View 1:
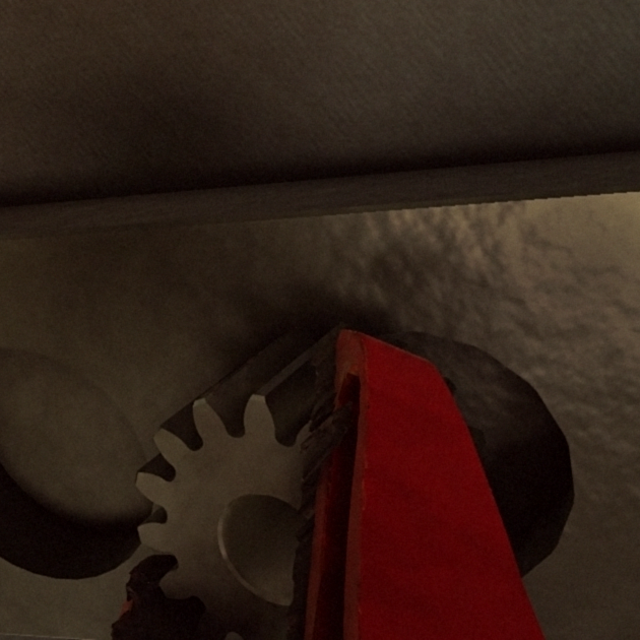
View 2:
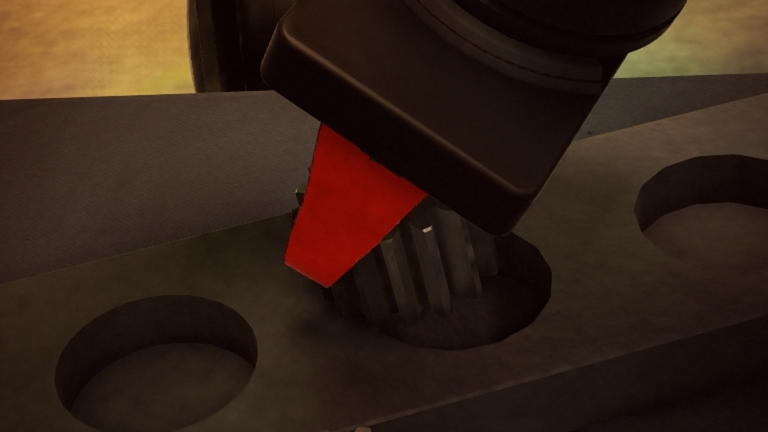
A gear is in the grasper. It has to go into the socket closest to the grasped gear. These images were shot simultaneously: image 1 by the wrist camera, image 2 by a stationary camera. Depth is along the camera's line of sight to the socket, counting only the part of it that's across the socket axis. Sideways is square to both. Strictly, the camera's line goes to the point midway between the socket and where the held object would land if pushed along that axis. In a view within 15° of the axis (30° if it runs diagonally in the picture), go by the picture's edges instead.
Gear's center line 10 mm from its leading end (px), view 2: (402, 232)
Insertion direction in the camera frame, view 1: [0.27, -0.31, 0.91]
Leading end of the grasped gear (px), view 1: (356, 455)
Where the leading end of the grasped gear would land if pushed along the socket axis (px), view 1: (364, 441)
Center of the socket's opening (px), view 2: (453, 283)

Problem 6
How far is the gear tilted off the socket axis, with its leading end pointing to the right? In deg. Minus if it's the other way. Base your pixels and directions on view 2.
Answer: 7

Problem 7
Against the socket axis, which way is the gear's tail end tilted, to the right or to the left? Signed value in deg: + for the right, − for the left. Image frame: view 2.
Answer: -7
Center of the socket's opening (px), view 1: (422, 469)
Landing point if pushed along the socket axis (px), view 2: (412, 279)
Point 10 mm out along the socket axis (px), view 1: (405, 507)
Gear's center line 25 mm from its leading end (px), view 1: (271, 549)
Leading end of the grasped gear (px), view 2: (410, 266)
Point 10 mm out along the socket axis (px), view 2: (451, 249)

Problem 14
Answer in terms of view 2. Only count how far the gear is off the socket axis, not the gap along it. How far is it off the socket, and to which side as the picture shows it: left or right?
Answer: 9.4 mm to the left

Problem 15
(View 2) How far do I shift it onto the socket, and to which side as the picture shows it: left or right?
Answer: 9.4 mm to the right

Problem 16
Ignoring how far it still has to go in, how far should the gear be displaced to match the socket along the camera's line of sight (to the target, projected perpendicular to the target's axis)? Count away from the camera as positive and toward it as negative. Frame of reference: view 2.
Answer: -2.4 mm
